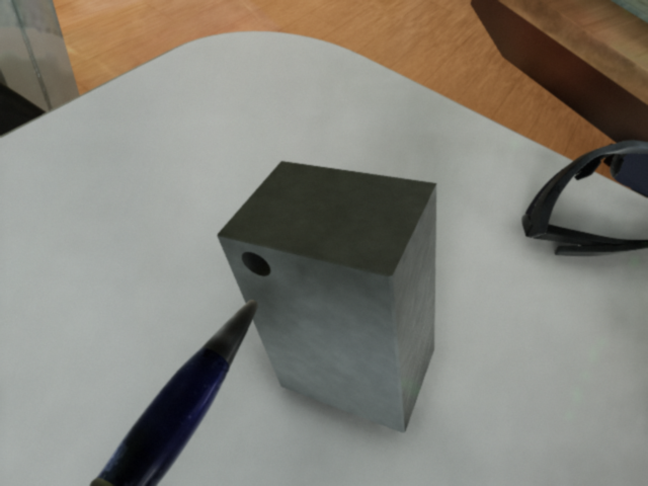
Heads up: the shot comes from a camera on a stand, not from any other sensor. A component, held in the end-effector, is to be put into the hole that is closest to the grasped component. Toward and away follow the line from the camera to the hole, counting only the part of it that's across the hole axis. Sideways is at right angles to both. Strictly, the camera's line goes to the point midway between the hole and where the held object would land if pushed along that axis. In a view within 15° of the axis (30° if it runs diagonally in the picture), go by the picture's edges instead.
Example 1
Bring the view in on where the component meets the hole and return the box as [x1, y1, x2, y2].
[130, 190, 350, 410]
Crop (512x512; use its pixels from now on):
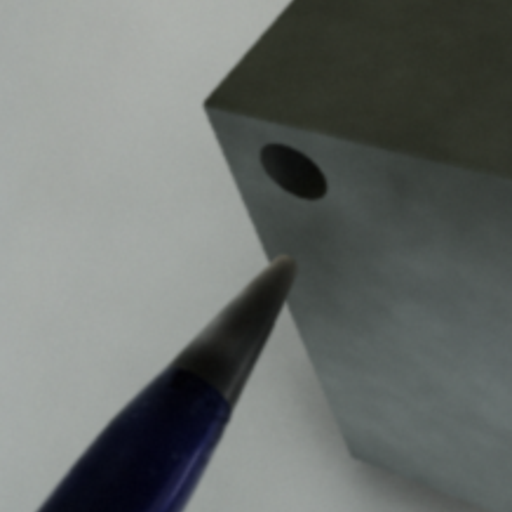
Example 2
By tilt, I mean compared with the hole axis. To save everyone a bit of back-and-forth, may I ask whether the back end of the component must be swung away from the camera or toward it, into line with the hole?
Away
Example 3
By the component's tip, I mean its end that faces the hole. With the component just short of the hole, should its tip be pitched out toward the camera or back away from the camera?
Out toward the camera
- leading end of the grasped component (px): (289, 261)
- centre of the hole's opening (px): (293, 172)
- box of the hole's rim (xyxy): [259, 143, 327, 199]
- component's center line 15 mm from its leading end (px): (216, 364)
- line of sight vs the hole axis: 59°
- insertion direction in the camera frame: [0.43, -0.66, 0.61]
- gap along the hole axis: 10 mm
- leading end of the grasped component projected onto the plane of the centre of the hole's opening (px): (334, 197)
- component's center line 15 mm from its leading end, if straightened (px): (215, 367)
